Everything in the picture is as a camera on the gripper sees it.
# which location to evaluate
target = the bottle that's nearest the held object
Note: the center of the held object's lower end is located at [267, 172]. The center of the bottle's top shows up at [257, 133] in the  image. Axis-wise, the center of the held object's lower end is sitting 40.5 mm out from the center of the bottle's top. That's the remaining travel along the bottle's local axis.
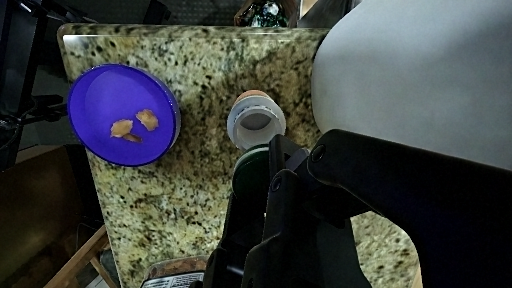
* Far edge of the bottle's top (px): [261, 156]
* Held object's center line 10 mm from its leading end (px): [268, 183]
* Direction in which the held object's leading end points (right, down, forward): [0.04, -0.48, 0.87]
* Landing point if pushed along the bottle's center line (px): [263, 149]
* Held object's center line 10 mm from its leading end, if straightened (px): [269, 180]
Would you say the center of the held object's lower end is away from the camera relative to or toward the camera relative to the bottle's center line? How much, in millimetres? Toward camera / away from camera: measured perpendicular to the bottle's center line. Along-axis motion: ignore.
Away, 13.4 mm
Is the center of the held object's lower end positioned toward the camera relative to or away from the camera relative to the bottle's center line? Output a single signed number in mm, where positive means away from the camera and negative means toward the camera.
13.4
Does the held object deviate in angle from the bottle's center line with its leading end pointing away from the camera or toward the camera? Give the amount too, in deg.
Toward, 10°
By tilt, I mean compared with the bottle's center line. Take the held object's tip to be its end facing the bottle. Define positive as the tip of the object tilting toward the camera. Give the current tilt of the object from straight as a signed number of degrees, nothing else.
10
